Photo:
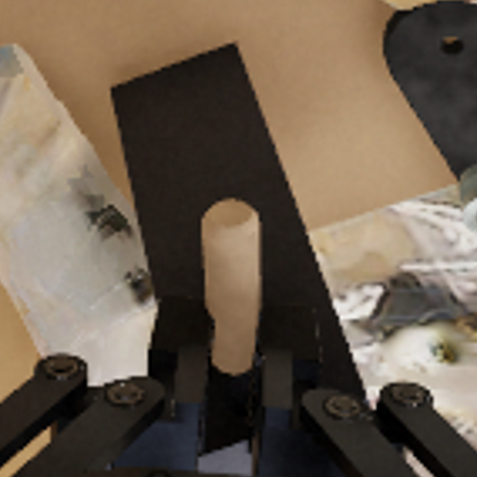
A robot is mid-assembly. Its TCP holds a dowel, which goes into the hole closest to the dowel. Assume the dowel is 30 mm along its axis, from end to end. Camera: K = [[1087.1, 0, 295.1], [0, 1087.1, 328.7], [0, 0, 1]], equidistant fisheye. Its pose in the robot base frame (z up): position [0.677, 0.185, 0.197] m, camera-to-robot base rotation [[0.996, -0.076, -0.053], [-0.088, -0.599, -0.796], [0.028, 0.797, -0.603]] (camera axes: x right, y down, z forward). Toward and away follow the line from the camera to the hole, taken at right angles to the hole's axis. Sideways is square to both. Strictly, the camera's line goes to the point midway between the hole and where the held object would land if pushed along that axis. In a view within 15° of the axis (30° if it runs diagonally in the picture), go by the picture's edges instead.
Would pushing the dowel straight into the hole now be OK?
No. Tilt the dowel's back end 16° to the left, pivoting on its leading end. Then slide it straight in.
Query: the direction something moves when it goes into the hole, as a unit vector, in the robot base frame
[0.14, -0.99, 0.00]
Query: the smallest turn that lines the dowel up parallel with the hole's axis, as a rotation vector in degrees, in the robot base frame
[7, 1, 14]
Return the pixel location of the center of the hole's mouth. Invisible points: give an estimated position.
(249, 393)
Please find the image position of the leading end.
(234, 360)
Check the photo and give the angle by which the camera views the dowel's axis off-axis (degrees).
42
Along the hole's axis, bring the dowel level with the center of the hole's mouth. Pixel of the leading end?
(249, 391)
